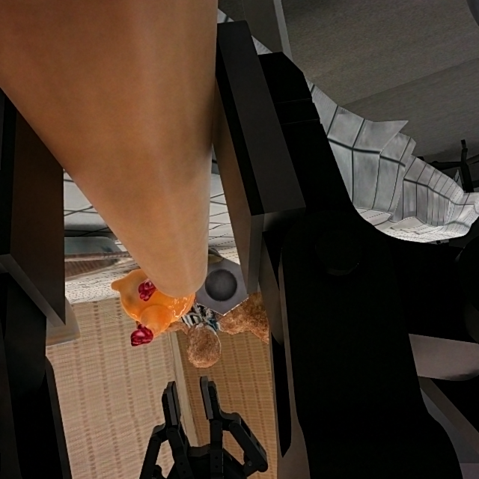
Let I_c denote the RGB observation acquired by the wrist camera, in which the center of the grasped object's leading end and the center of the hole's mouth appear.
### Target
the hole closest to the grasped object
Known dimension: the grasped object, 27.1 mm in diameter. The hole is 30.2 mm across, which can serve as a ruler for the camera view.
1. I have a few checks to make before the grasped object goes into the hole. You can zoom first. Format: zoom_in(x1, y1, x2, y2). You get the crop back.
zoom_in(90, 140, 280, 330)
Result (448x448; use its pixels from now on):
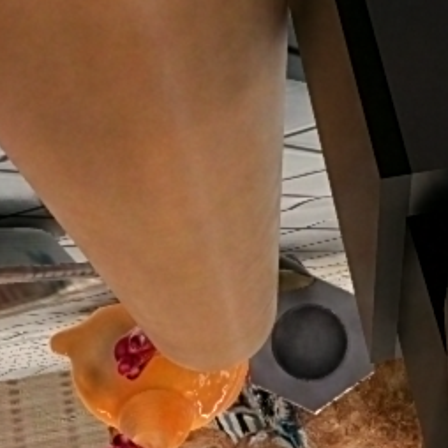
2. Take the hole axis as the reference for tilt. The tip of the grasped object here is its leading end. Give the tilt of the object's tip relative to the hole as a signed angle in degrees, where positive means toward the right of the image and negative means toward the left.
-5.0°
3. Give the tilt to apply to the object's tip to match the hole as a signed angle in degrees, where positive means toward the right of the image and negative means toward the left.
+5.0°
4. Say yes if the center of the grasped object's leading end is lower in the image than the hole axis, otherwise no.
no
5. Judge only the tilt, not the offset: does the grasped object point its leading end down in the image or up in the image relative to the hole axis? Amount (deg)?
5.9 deg down
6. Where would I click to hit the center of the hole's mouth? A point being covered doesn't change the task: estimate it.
(309, 341)
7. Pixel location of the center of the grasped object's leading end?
(209, 305)
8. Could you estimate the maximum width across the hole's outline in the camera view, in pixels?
77
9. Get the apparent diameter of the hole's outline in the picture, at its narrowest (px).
76
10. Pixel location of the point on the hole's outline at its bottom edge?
(308, 380)
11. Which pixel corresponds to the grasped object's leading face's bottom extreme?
(208, 372)
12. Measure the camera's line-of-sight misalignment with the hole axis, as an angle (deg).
3.4
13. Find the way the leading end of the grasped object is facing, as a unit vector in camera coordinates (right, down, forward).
[-0.07, 0.21, 0.98]
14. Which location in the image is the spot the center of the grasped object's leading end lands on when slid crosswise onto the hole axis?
(241, 320)
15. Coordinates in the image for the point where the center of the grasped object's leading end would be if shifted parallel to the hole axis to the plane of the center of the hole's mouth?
(292, 334)
